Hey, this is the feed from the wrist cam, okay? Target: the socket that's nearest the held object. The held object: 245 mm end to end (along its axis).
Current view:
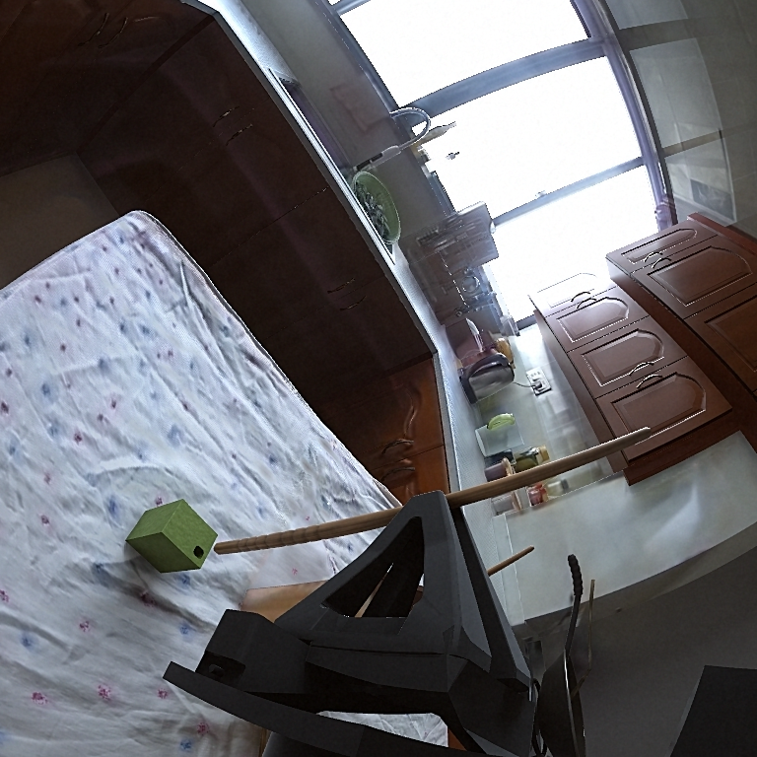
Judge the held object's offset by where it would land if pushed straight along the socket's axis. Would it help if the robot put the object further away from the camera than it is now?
No
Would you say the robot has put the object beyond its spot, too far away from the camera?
Yes
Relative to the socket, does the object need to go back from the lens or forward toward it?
Forward toward the lens, 5 mm.
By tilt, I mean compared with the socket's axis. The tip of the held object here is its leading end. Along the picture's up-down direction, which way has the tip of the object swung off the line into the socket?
Upward
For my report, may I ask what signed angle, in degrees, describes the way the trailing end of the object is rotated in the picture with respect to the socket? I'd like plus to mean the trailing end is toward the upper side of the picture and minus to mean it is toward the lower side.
-2°
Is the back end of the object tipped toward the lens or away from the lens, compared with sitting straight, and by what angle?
Toward the lens, 9°
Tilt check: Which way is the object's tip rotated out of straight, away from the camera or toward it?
The tip is rotated 9° away from the camera.
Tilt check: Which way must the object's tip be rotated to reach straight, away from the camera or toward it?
The tip must be rotated 9° toward the camera.
